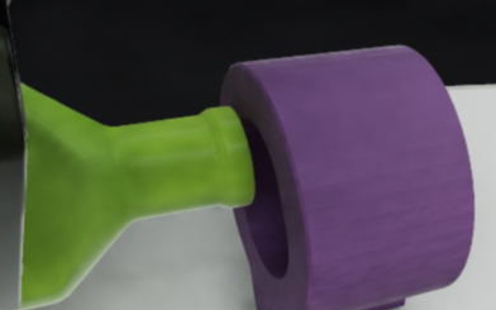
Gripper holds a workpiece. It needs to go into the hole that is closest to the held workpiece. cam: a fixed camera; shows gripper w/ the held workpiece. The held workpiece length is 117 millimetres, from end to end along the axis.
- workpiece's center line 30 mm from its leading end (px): (88, 180)

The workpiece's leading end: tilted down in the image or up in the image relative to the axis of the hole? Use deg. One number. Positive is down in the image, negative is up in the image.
0

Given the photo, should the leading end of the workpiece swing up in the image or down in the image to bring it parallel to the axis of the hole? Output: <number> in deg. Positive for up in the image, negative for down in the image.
0

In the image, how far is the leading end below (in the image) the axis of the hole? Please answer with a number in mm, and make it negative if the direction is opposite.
-9.9

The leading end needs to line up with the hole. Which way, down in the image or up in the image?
down
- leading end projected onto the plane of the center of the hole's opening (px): (248, 154)
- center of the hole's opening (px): (260, 199)

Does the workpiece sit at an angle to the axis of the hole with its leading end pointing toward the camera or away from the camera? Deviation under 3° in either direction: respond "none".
none
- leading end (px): (239, 155)

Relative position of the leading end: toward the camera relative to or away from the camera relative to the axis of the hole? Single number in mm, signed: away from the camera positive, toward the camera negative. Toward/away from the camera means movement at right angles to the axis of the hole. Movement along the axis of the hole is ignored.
+1.5
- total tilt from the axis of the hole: 1°
